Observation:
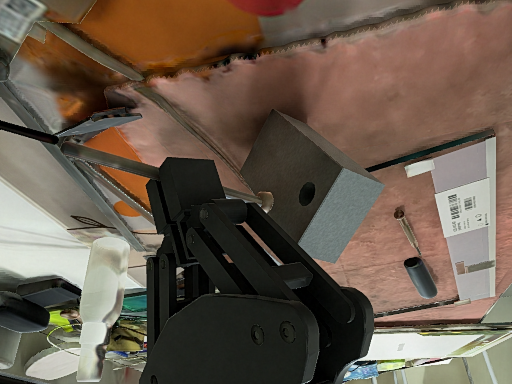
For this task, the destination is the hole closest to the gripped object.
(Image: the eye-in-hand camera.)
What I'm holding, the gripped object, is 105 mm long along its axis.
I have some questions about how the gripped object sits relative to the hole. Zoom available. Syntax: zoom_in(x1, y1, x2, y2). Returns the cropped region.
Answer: zoom_in(220, 140, 350, 270)
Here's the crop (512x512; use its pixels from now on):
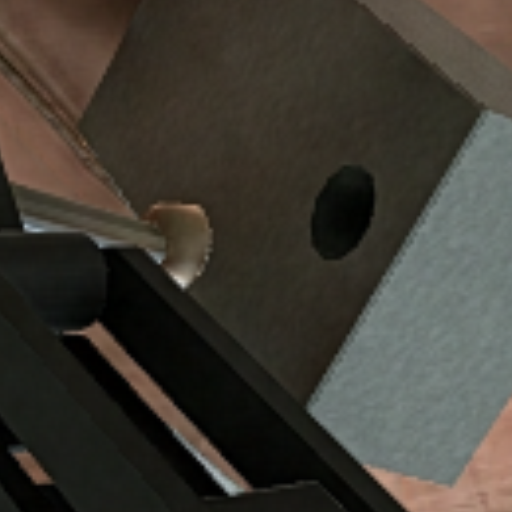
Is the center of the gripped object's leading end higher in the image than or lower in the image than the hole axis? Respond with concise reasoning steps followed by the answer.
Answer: Leading end at (190, 251), hole at (342, 212)
Gap along the axis ≈ 16.4 mm
Pushed straight in, it lands at (316, 291)
Its miss has a component of 83.3 px toward the bottom of the picture
Scale that way ≈ 9.37 px/mm
Offset = 83.3 / 9.37 = 8.9 mm
=> lower
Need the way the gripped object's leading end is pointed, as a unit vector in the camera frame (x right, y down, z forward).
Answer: [0.83, 0.25, 0.51]
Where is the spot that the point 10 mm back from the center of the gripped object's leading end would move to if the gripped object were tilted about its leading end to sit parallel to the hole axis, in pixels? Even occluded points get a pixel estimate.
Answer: (107, 224)
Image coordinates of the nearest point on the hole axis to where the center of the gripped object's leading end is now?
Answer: (217, 168)
